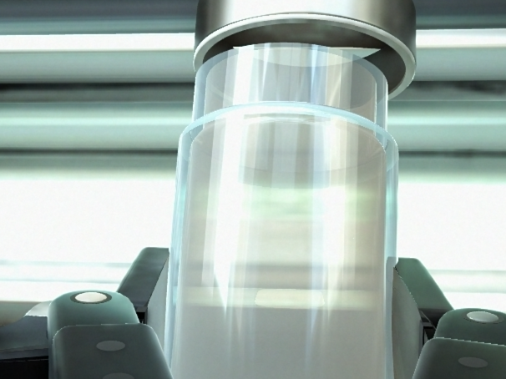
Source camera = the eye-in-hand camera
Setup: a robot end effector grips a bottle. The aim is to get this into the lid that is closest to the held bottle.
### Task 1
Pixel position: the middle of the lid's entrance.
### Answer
(303, 72)

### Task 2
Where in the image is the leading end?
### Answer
(290, 86)

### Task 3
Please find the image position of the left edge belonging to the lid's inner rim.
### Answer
(201, 68)

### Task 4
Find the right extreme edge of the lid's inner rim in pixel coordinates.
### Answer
(405, 75)

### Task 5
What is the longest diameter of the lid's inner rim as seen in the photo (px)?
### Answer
203

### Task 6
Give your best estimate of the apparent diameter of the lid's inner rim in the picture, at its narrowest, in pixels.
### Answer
90

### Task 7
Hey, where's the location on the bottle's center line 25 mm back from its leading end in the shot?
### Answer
(285, 204)

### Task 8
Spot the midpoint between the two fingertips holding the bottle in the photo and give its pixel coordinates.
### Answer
(279, 301)

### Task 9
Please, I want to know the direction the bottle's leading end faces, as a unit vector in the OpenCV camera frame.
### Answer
[0.06, -0.94, 0.33]

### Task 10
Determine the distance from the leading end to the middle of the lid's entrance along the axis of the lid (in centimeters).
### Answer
0.22

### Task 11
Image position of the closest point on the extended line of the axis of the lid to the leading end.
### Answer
(302, 82)

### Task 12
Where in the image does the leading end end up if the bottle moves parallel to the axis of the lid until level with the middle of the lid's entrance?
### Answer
(291, 76)

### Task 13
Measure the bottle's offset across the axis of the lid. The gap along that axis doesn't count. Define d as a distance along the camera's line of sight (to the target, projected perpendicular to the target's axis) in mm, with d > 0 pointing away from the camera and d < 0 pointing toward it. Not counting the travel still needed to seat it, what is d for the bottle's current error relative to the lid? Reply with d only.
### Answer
2.0

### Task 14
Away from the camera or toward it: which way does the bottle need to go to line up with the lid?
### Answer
toward
